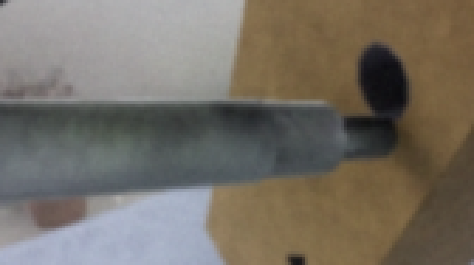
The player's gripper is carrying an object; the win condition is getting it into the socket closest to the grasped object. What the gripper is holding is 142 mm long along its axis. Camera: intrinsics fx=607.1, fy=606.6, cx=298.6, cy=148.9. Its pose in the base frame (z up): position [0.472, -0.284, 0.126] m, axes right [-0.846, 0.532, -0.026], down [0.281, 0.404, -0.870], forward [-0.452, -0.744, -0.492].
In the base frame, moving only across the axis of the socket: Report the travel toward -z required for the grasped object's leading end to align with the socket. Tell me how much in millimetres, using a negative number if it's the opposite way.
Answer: -6.7
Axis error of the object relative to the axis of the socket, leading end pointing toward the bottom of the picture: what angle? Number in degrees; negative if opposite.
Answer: 13
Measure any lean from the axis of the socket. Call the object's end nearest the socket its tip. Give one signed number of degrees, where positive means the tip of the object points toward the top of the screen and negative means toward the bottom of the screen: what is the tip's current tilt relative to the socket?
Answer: -13
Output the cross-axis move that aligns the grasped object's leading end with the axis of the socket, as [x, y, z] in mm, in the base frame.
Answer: [0.0, -2.2, 6.7]
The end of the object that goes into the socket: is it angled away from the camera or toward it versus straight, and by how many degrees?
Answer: Away from the camera, 11°
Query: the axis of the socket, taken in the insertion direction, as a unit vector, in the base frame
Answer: [-1.00, 0.00, 0.00]
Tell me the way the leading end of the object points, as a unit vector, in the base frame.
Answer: [-0.96, -0.03, -0.29]
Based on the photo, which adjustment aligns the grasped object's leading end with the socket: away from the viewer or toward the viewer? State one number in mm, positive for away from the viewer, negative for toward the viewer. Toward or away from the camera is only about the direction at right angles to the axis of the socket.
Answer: -1.8
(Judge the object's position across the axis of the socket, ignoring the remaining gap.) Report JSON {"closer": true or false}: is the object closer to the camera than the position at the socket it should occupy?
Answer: {"closer": false}
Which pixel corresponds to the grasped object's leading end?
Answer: [382, 136]
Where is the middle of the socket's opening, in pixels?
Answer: [382, 83]
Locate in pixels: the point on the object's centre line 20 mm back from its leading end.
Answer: [258, 140]
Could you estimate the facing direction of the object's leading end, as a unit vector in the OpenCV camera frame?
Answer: [0.80, -0.03, 0.60]
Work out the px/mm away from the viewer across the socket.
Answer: 4.5
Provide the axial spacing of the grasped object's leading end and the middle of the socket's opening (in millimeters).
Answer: 1.5
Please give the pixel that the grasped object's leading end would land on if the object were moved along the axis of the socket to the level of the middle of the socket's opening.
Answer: [390, 133]
